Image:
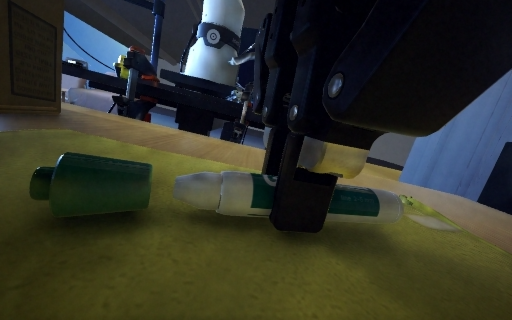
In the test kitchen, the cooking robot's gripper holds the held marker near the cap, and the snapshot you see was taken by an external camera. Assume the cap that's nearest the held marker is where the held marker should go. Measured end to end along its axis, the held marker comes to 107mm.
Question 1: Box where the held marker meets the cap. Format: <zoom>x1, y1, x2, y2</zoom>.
<zoom>100, 70, 290, 260</zoom>
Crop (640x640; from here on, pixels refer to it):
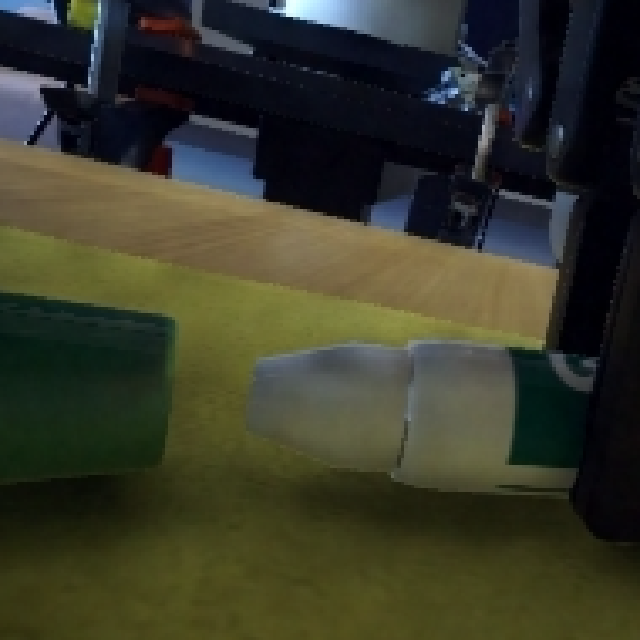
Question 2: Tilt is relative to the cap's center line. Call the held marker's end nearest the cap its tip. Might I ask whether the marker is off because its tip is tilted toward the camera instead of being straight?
No
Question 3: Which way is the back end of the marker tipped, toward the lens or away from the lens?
Toward the lens
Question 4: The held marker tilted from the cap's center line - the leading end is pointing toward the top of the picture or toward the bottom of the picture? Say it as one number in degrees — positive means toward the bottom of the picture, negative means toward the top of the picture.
-4.1
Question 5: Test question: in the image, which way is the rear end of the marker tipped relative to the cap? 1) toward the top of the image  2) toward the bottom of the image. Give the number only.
2
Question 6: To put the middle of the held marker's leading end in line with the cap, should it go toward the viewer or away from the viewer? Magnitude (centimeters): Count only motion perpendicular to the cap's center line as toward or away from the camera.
Can't tell exactly from this view: somewhere between 1.5 cm toward and 0.6 cm away. I'd look again from closer, or from another side.
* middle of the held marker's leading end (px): [251, 395]
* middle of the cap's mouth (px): [166, 391]
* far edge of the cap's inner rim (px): [161, 391]
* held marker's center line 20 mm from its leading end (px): [430, 412]
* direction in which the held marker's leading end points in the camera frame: [-0.94, -0.14, -0.30]
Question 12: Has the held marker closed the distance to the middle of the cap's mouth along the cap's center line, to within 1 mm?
no
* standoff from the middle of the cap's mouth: 0.8 cm
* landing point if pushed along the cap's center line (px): [167, 393]
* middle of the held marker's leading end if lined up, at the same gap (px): [248, 393]
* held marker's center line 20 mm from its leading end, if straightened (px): [420, 399]
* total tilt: 14.8 degrees
